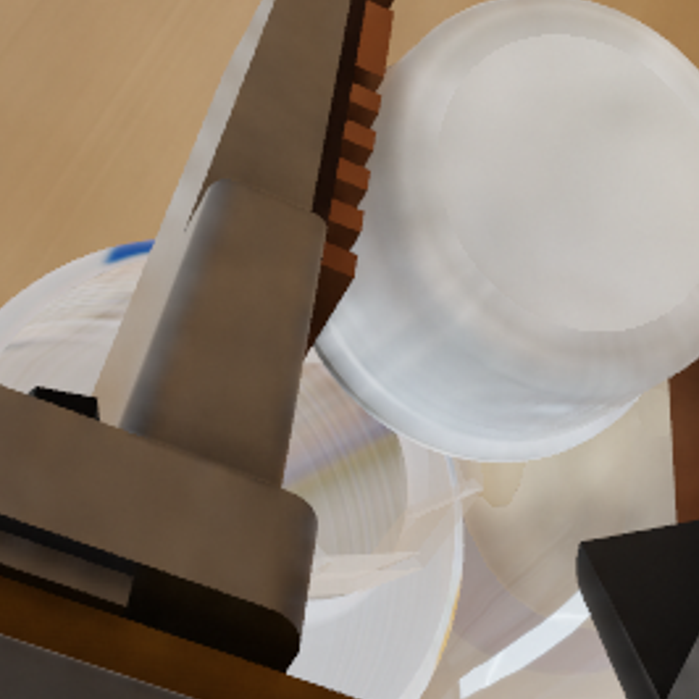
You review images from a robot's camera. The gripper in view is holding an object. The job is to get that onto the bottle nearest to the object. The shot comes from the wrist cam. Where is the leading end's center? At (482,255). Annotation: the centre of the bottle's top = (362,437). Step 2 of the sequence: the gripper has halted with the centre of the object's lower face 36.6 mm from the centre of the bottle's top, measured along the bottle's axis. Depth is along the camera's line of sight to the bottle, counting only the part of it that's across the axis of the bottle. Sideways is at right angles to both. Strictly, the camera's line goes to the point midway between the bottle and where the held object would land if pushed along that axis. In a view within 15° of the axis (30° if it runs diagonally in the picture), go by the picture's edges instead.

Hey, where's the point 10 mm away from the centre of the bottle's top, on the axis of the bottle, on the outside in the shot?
(414,410)
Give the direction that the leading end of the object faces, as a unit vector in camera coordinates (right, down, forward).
[-0.45, 0.38, 0.81]
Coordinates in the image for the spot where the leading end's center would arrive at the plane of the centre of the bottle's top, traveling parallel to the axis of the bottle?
(281,379)
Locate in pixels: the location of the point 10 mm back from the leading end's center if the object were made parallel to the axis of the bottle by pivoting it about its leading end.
(551,212)
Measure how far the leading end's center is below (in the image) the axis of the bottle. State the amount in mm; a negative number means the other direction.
-8
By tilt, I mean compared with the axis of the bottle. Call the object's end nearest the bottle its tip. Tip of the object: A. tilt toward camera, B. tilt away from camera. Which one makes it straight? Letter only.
A
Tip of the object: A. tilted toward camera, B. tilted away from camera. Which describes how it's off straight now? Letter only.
B
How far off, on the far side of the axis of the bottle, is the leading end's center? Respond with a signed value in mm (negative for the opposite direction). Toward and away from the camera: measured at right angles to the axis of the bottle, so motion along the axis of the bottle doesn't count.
-4
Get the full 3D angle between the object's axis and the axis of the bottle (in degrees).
5
